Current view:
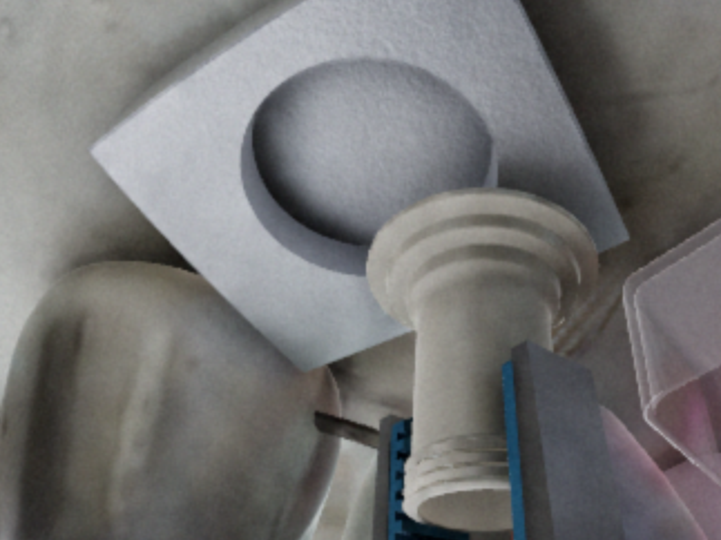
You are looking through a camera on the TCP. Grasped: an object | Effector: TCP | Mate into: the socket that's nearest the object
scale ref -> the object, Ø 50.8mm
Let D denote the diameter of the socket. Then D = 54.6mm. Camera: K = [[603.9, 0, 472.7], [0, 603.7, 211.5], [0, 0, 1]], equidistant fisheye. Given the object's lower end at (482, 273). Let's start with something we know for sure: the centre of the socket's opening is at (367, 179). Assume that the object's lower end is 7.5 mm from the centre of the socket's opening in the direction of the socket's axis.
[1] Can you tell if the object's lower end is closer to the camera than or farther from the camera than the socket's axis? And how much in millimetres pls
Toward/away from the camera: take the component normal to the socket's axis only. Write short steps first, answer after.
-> Leading end at (482, 273), socket at (367, 179)
Gap along the axis ≈ 7.5 mm
Pushed straight in, it lands at (479, 252)
Its miss has a component of 74.9 px farther from the camera
Scale that way ≈ 3.68 px/mm
Offset = 74.9 / 3.68 = 20.4 mm
Answer: 20.4 mm farther

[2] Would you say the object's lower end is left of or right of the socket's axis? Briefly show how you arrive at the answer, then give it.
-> Leading end at (482, 273), socket at (367, 179)
Gap along the axis ≈ 7.5 mm
Pushed straight in, it lands at (479, 252)
Its miss has a component of 111.6 px right
Scale that way ≈ 4.58 px/mm
Offset = 111.6 / 4.58 = 24.4 mm
Answer: right

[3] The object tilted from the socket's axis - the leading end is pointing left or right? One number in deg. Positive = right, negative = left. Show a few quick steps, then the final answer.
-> Leading end at (482, 273)
50 mm back along its center line: (486, 491)
If it were straight, that would be at (508, 475)
The difference has a component of 18.9 px left
At about 5.94 px/mm, that's 18.9 / 5.94 = 3.2 mm
Its rear end leans asin(3.2 / 50) = 4° that way, so its leading end points right
Answer: 4

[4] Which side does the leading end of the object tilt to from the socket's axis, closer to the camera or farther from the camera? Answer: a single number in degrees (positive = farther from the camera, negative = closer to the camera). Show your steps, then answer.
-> If it were straight, the object would be seen about 42° from end-on
It's seen about 49° from end-on
Its rear end leans 49 - 42 = 7° farther from the camera, so its leading end points closer to the camera
Answer: -7
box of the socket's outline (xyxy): [240, 56, 497, 276]
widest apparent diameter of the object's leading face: 230 px
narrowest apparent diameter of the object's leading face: 152 px
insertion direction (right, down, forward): [-0.07, -0.59, 0.80]
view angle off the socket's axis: 33°
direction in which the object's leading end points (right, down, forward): [-0.01, -0.69, 0.73]
